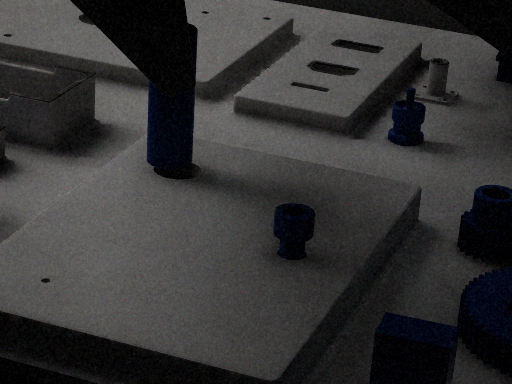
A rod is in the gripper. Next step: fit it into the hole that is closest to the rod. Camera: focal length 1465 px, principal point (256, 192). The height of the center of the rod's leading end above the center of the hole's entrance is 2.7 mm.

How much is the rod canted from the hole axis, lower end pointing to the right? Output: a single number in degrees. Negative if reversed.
+1

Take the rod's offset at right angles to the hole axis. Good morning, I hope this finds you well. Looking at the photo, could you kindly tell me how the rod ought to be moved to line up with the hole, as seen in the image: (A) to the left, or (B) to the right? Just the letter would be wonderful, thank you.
B

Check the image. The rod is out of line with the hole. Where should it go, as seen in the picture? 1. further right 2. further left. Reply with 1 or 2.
1

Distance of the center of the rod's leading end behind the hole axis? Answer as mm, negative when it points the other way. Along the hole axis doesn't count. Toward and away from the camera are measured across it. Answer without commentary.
+0.7

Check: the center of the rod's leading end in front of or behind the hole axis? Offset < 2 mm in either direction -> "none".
none

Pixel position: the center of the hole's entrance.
(178, 169)

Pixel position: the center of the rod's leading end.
(169, 161)

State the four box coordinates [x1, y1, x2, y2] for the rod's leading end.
[146, 152, 192, 170]

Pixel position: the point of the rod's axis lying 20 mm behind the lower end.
(171, 108)

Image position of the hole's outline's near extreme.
(177, 179)

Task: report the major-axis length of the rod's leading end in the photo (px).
46 px

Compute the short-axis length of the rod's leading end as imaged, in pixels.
18 px

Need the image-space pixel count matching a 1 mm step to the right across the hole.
2.8

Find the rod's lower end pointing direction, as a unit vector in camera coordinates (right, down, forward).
[-0.06, 0.91, 0.41]

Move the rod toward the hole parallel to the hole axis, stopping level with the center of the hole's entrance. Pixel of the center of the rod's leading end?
(169, 168)
